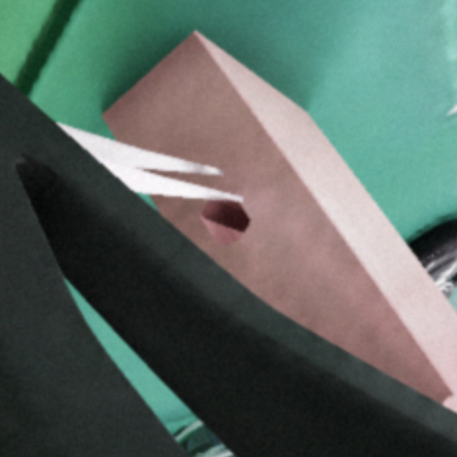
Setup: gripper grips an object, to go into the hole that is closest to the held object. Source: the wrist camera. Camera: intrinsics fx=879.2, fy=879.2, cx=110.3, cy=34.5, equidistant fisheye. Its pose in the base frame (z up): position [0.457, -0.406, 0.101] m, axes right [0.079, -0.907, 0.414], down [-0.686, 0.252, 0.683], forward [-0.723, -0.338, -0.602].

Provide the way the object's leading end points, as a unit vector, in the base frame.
[-0.67, -0.74, -0.07]
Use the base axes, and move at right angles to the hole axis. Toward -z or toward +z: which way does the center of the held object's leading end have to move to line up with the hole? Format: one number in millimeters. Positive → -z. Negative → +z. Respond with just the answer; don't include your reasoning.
-3
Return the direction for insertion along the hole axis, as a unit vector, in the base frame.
[-0.74, -0.67, 0.00]
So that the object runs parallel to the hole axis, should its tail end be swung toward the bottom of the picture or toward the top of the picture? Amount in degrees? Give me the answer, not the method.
7° up
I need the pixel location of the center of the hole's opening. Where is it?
(225, 218)
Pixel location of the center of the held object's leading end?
(231, 185)
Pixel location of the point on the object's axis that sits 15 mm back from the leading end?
(174, 176)
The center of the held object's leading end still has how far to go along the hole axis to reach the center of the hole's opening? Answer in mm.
1 mm
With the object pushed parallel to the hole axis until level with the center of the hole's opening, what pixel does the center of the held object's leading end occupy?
(234, 187)
